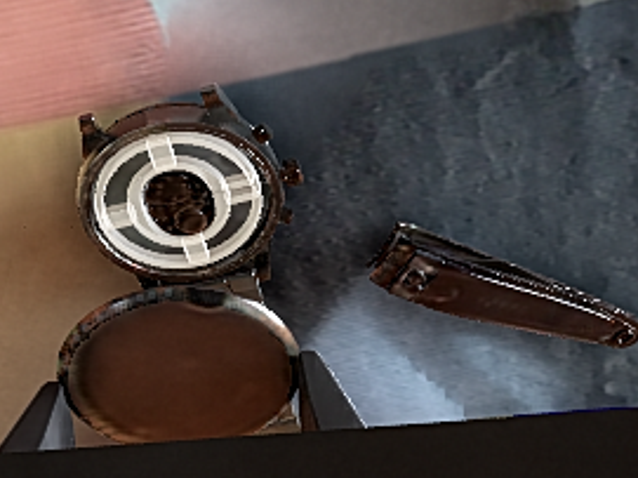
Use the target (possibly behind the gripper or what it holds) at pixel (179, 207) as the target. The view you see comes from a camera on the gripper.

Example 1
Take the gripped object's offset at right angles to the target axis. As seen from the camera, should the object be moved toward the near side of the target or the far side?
far
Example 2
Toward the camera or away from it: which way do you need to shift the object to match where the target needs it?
Away
